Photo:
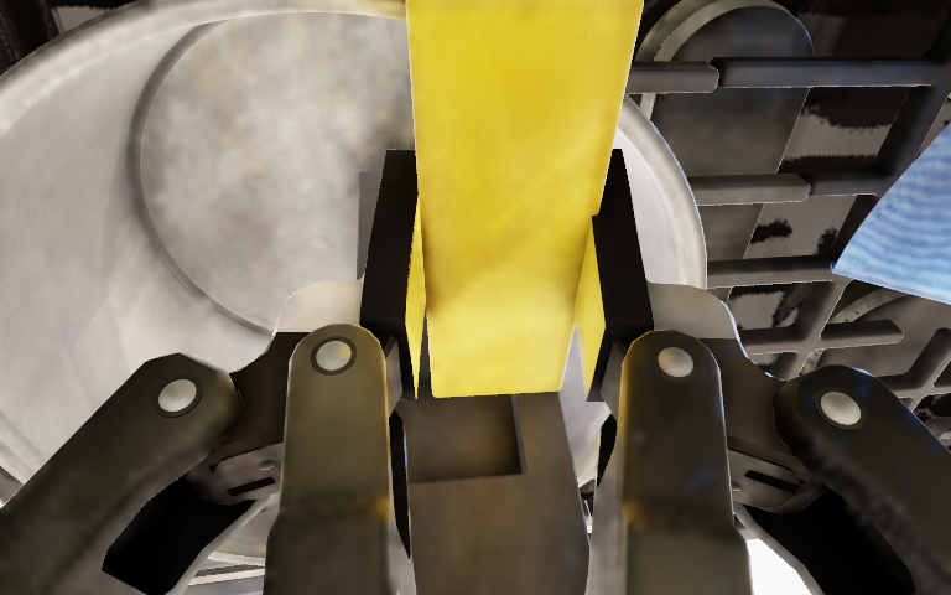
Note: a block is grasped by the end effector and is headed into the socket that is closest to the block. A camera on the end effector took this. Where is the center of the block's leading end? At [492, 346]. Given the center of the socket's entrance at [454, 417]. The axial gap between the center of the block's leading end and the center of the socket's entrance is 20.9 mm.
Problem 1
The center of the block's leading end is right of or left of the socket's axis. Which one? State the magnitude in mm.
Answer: right, 8.5 mm

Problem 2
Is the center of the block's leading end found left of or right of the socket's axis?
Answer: right

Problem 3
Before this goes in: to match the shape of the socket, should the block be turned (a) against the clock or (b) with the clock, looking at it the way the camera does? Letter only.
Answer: a

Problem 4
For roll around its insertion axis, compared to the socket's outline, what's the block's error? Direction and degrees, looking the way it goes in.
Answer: Clockwise 2°

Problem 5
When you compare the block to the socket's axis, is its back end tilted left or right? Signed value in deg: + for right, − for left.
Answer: 0

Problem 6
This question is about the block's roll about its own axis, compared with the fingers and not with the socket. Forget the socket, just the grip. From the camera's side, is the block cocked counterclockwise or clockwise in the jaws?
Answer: counterclockwise

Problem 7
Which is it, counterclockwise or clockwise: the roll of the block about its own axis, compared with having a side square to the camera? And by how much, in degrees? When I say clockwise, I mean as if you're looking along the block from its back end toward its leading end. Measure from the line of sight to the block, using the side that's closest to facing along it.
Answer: counterclockwise, 8 degrees

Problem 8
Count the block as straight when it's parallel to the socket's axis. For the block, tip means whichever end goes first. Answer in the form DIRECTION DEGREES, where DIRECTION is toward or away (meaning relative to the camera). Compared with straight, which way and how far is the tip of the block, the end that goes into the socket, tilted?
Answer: toward 5

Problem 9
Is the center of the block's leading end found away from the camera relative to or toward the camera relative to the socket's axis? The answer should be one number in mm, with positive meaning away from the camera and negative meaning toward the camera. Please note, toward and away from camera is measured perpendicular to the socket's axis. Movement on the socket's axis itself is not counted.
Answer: +8.1

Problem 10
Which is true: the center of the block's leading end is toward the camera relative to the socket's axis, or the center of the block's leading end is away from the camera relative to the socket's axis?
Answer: away
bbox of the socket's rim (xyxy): [388, 358, 528, 485]
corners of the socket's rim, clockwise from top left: [388, 368], [510, 358], [528, 473], [389, 485]
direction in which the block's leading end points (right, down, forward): [-0.02, 0.67, 0.74]
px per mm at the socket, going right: 4.0
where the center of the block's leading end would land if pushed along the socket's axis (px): [488, 390]
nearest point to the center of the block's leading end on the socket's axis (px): [453, 376]
